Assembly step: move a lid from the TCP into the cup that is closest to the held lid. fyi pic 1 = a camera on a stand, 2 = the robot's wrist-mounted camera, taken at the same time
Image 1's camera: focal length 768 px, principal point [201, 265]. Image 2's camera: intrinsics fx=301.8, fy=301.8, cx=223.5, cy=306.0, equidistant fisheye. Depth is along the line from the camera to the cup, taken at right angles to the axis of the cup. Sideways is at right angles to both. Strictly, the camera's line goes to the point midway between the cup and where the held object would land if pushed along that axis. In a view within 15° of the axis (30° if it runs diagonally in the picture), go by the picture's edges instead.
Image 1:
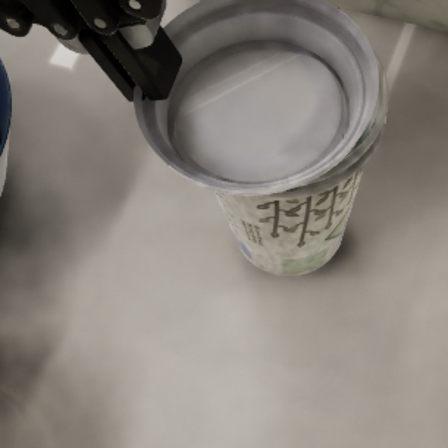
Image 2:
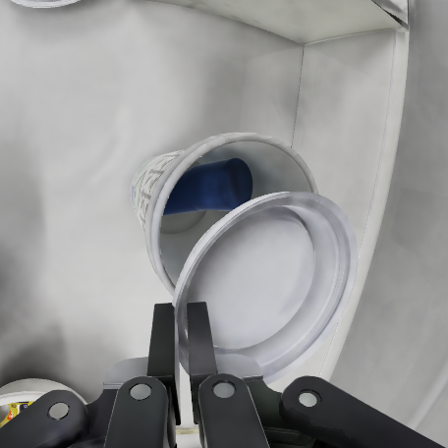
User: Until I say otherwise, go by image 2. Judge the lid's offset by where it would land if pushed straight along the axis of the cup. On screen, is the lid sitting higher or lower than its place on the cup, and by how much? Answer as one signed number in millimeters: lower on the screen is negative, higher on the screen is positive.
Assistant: -18 mm
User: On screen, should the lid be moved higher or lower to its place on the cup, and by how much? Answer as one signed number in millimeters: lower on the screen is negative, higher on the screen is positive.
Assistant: +18 mm
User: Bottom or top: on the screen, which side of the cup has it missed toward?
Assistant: bottom
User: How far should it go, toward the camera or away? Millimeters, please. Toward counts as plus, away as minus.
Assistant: +9 mm
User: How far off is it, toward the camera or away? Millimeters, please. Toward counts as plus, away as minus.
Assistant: -9 mm
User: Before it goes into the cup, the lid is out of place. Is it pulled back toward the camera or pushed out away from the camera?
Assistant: Pushed out
